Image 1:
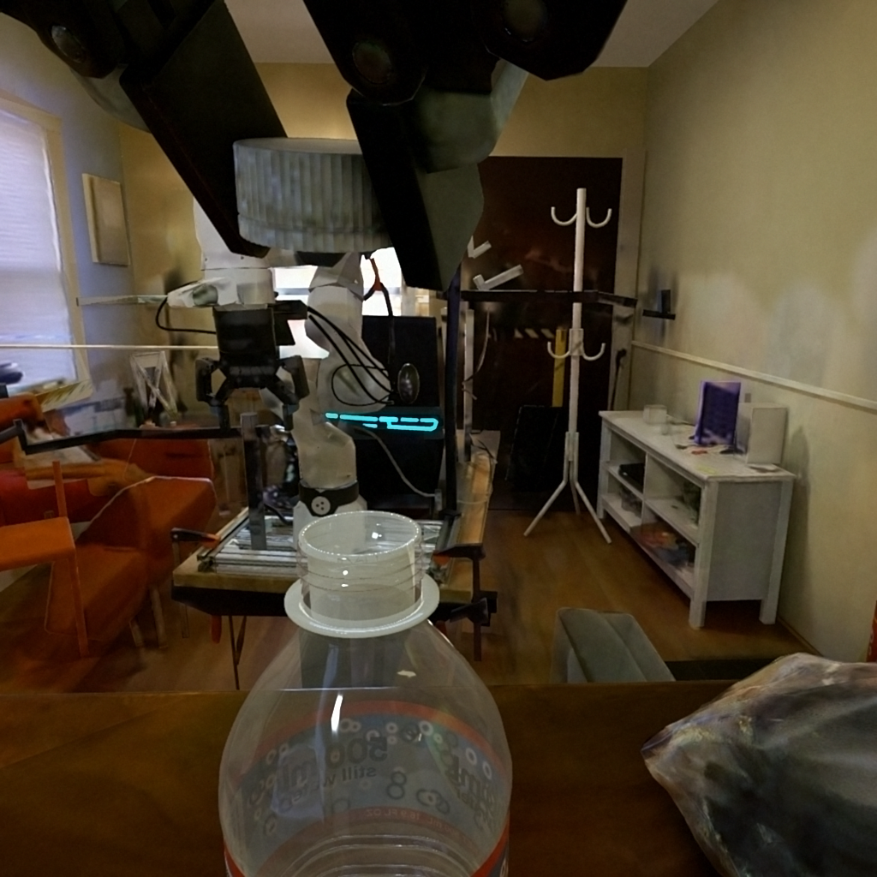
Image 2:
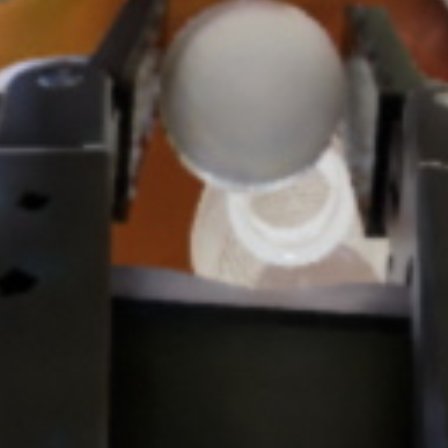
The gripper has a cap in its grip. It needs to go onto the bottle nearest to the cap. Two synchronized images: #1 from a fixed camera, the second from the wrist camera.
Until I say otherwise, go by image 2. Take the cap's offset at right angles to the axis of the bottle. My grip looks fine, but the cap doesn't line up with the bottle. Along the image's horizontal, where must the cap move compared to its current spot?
To the right of it.

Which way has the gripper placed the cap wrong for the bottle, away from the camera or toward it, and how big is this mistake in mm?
Toward the camera, 5 mm.

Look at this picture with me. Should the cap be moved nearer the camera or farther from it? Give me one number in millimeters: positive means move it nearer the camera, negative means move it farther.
-5 mm

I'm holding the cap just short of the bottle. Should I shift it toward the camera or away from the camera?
I should shift it away from the camera.

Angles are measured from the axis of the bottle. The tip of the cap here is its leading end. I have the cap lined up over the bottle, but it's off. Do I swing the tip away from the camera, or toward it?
Toward the camera.

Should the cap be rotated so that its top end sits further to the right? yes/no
no

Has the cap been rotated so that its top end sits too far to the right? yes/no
yes

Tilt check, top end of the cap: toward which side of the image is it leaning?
Right
